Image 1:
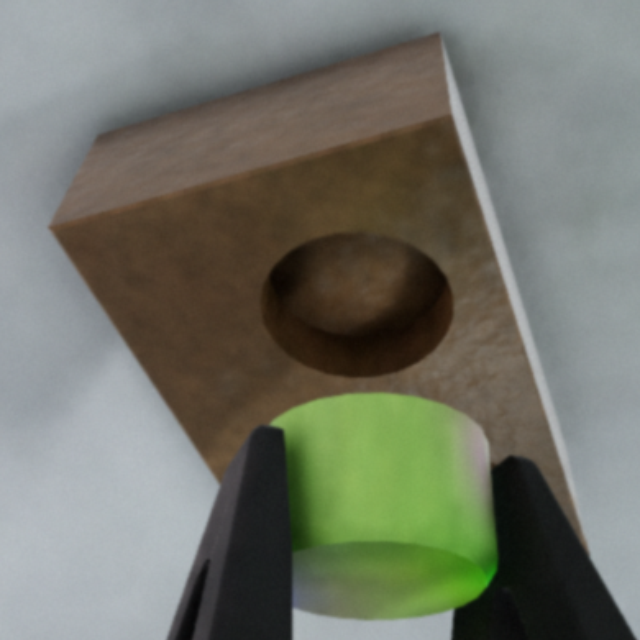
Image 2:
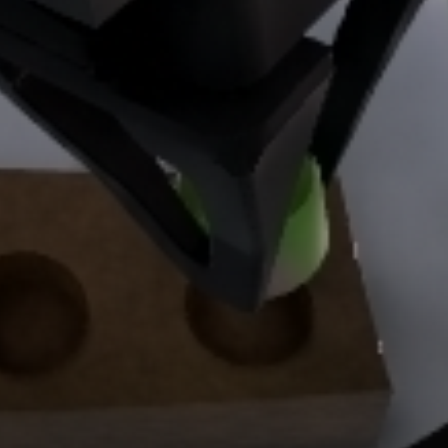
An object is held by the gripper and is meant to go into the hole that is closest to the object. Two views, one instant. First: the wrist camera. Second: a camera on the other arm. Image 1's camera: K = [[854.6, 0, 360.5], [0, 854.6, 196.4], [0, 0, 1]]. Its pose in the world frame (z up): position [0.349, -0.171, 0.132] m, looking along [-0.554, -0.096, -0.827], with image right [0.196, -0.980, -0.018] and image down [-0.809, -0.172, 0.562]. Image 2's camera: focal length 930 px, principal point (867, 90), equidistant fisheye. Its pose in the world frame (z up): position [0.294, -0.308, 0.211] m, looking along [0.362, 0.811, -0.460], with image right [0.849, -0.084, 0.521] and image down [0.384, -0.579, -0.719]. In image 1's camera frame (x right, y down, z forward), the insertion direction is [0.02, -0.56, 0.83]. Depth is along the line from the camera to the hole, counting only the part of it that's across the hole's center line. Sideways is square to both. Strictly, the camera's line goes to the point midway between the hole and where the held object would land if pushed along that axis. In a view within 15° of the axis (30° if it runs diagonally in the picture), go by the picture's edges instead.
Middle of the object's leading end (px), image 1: (373, 451)
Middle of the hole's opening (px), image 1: (357, 309)
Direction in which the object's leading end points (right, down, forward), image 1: [0.01, -0.73, 0.68]
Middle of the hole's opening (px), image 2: (249, 307)
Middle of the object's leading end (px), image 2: (256, 238)
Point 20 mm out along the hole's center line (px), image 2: (255, 252)
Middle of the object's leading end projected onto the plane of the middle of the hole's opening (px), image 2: (247, 317)
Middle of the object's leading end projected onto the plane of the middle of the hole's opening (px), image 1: (374, 309)

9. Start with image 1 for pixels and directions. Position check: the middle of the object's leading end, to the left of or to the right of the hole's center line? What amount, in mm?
Right, 3 mm

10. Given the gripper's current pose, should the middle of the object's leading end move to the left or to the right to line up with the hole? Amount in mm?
Left, 3 mm

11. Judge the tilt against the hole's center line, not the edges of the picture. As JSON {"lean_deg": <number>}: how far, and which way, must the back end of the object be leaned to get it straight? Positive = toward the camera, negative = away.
{"lean_deg": 13}
